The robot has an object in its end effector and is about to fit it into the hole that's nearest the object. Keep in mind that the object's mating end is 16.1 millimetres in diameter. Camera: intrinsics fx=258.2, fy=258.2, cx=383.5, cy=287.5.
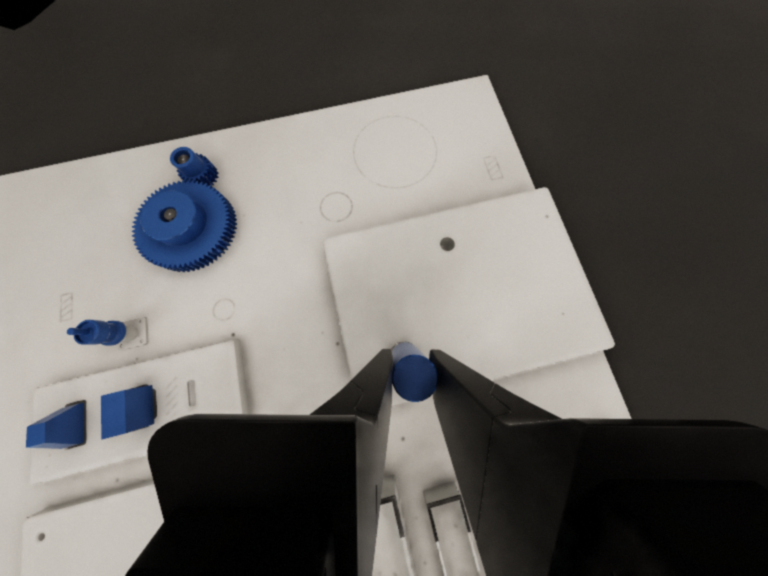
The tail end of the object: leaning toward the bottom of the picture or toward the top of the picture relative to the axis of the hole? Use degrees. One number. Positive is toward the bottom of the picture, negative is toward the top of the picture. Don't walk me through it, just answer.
5
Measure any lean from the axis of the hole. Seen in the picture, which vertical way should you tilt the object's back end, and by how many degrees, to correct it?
Up, 5°
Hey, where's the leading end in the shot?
(405,357)
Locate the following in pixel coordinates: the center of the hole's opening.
(404,356)
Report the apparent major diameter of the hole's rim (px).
31 px
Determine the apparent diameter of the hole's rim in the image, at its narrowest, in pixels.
30 px
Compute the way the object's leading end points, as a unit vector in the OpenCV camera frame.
[0.02, 0.12, 0.99]
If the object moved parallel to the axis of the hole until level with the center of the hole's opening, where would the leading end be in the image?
(404,356)
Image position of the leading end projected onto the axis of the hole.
(405,357)
